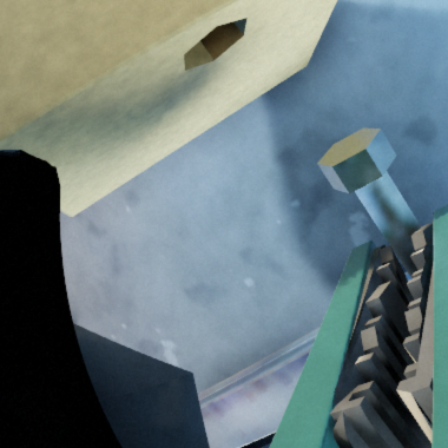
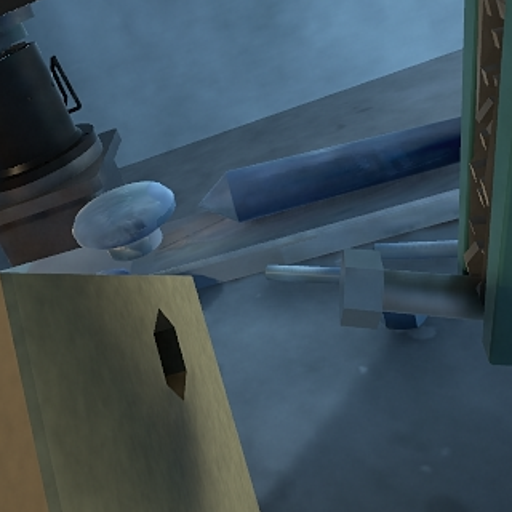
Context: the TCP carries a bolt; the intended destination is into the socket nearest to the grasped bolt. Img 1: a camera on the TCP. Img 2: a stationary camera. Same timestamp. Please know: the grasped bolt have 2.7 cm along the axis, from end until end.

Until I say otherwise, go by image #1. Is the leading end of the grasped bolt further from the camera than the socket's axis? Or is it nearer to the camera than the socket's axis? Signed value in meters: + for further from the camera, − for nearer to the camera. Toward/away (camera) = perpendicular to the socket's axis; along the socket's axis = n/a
-0.0002
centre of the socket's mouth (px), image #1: [215, 44]
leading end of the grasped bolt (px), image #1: [348, 146]
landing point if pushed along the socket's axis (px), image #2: [177, 332]
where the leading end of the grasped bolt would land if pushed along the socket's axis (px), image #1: [251, 17]
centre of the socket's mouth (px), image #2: [171, 353]
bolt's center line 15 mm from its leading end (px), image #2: [454, 296]
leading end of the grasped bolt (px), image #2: [341, 286]
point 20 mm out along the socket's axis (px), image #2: [308, 315]
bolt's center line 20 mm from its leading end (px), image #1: [410, 244]
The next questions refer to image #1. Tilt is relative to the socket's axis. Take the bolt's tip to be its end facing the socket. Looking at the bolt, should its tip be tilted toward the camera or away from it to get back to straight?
away
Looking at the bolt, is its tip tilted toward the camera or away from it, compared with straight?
toward
